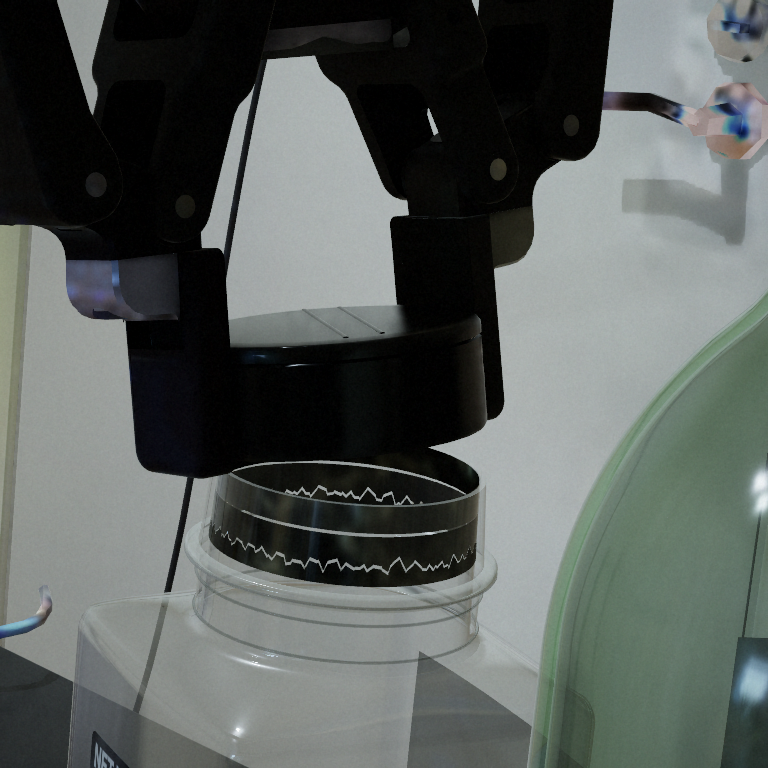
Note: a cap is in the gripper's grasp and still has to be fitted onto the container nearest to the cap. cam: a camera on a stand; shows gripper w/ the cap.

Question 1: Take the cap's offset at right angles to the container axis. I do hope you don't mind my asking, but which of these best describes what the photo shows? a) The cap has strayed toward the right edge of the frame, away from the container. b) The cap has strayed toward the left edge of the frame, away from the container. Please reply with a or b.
b
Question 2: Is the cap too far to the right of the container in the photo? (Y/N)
N
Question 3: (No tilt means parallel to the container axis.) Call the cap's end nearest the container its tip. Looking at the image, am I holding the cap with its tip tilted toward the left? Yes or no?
No
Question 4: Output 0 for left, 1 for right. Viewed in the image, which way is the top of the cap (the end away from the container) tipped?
0
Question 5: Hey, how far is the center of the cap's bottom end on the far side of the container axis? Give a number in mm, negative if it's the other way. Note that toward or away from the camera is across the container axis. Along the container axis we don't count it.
1.7
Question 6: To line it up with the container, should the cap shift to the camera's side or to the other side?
the camera's side
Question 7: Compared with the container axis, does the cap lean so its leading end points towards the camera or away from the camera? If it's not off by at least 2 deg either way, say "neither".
Towards
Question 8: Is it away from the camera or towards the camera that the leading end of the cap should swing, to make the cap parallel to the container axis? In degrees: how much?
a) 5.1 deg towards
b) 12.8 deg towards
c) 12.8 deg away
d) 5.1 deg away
d
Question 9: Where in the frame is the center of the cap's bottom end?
[332, 433]
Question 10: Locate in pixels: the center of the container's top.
[350, 466]
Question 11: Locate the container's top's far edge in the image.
[352, 431]
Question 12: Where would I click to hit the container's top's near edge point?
[346, 505]
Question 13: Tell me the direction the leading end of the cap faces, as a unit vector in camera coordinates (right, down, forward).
[0.07, 0.99, 0.15]
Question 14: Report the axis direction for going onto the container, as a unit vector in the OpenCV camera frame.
[-0.10, 0.97, 0.23]
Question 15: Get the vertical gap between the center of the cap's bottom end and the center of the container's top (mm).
5.3 mm
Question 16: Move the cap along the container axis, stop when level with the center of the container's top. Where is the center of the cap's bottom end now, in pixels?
[329, 462]
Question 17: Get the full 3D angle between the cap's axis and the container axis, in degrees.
10.8 deg
